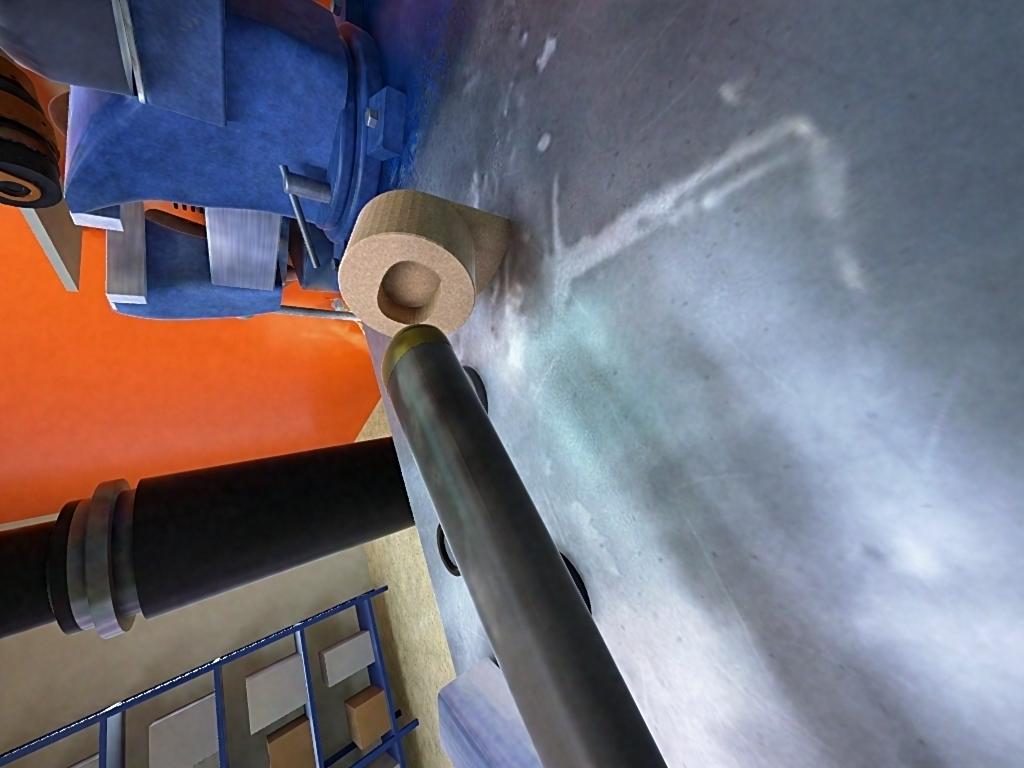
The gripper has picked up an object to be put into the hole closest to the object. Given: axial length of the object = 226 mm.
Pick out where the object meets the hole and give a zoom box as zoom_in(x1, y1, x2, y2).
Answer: zoom_in(140, 220, 630, 710)
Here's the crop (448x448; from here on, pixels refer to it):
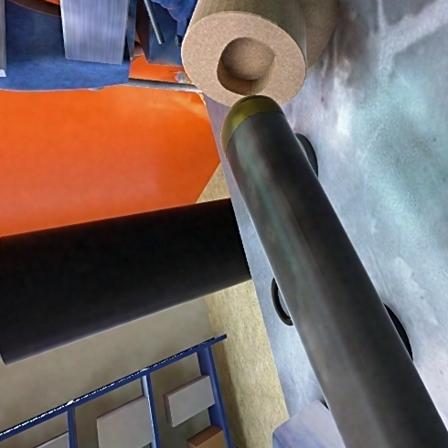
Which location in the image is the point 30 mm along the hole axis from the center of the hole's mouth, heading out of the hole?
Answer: [238, 119]
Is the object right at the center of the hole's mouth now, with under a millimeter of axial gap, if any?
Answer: no
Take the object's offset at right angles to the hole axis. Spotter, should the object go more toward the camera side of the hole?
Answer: Yes
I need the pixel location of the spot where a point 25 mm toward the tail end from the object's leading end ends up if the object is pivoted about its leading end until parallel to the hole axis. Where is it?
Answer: [240, 172]
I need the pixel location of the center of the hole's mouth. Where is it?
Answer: [246, 69]
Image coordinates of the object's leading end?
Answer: [247, 119]
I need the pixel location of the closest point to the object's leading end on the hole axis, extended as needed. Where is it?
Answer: [239, 115]
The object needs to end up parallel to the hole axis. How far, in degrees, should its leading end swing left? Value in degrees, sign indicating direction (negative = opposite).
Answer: -24
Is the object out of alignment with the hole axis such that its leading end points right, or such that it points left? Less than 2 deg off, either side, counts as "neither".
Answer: left
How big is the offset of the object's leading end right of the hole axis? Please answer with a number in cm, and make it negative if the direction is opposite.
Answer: +0.31
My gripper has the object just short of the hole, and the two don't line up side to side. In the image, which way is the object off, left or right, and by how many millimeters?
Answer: Right, 3.1 mm
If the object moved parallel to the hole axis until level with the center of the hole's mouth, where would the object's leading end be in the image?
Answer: [253, 73]
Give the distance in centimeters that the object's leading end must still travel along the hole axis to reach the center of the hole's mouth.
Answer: 2.81 cm
